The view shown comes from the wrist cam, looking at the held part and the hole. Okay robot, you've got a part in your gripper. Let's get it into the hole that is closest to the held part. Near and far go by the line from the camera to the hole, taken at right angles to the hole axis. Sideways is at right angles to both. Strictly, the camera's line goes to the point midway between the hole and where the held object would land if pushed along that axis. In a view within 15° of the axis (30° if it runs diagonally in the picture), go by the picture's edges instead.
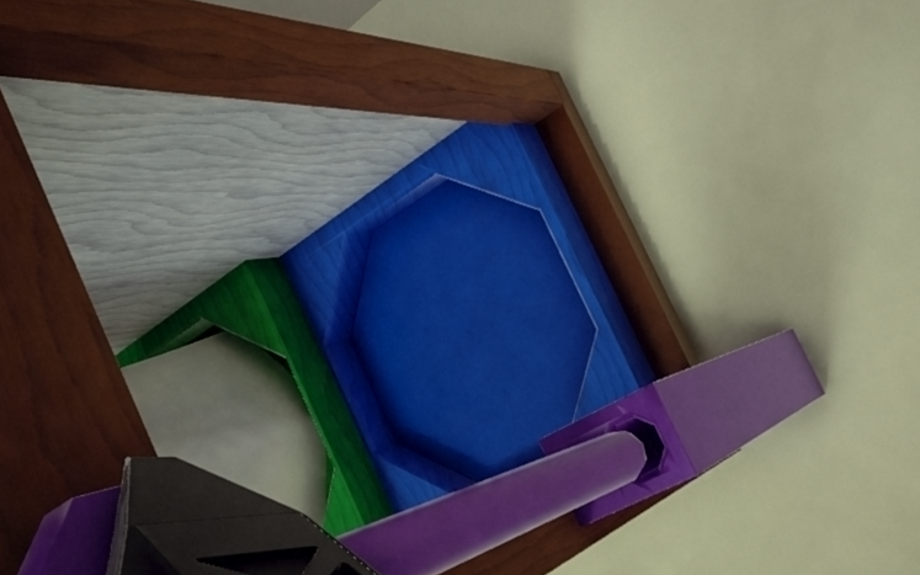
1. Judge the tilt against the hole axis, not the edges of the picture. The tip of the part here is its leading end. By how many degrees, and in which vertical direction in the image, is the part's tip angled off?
2° down
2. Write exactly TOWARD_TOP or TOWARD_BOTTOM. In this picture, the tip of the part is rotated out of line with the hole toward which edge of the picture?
TOWARD_BOTTOM
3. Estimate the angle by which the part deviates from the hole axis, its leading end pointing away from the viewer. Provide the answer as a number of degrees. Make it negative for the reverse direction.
-2
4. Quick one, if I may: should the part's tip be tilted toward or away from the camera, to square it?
Away
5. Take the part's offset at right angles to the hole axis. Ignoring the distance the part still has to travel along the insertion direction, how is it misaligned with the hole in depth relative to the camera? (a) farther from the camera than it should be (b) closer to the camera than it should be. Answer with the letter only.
b
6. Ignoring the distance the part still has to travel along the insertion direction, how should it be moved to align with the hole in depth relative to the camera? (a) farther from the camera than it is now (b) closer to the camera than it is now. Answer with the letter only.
a
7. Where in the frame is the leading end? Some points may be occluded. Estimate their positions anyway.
(629, 452)
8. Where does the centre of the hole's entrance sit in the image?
(634, 448)
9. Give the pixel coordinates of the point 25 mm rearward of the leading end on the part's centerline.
(556, 484)
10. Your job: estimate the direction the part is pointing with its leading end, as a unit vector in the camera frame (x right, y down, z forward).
[0.50, -0.11, 0.86]
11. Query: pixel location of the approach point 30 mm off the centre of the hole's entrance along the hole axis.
(559, 485)
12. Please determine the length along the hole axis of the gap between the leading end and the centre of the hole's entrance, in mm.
14
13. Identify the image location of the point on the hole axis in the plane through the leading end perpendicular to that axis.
(601, 464)
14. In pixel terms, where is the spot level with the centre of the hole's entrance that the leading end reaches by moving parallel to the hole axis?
(661, 436)
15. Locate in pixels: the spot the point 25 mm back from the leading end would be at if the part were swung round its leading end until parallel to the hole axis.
(562, 486)
